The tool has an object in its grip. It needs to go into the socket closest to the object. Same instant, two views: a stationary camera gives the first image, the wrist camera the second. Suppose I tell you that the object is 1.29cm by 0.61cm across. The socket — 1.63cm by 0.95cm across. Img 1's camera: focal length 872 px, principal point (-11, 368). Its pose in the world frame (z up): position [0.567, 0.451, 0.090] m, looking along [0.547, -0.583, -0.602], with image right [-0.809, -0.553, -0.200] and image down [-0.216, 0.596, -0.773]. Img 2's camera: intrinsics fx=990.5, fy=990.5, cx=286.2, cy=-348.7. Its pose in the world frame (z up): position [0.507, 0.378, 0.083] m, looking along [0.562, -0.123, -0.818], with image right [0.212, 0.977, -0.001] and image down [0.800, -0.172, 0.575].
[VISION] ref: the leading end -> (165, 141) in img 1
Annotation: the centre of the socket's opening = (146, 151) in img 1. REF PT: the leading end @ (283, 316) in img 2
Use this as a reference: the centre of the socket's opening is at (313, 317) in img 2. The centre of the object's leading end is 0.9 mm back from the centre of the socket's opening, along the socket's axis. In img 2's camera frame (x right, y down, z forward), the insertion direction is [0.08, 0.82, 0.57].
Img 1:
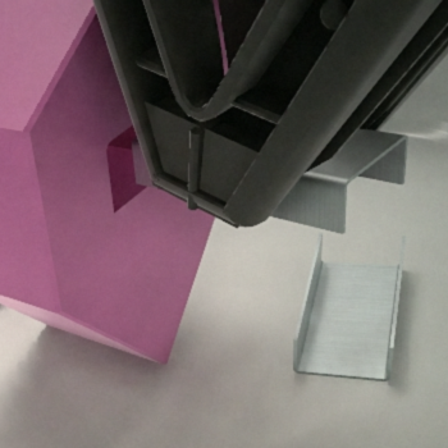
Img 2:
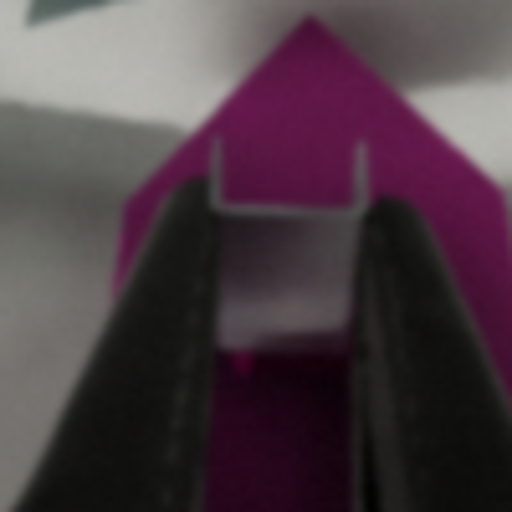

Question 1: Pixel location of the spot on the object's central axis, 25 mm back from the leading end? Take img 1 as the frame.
(343, 176)
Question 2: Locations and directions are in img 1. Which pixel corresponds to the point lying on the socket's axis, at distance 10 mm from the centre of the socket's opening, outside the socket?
(214, 163)
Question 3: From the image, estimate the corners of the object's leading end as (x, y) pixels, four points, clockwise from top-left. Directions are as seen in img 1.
(131, 139), (194, 100), (197, 143), (136, 183)
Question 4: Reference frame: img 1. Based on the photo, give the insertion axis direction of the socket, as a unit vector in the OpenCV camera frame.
[-0.73, -0.29, 0.62]
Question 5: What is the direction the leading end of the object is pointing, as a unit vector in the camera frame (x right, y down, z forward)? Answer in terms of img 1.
[-0.66, -0.33, 0.68]
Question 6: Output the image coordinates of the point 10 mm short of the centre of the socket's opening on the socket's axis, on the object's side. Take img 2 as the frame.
(307, 272)
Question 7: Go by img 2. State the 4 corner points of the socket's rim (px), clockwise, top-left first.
(236, 269), (390, 264), (398, 370), (231, 374)
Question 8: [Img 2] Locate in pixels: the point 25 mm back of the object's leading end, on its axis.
(287, 197)
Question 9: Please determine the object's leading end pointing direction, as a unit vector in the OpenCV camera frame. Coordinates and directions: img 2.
[-0.02, 0.81, 0.59]
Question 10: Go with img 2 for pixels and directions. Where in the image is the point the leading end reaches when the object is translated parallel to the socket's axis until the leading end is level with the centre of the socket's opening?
(283, 320)
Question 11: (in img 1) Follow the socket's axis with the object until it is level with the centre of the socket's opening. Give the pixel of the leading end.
(159, 140)
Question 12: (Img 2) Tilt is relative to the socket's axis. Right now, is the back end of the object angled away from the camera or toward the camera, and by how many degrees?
Toward the camera, 2 degrees
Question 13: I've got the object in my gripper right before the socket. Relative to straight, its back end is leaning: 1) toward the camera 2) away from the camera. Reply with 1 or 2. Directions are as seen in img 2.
1
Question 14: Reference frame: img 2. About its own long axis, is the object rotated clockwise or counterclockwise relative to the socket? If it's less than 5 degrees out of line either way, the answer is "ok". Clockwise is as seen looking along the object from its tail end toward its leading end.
ok
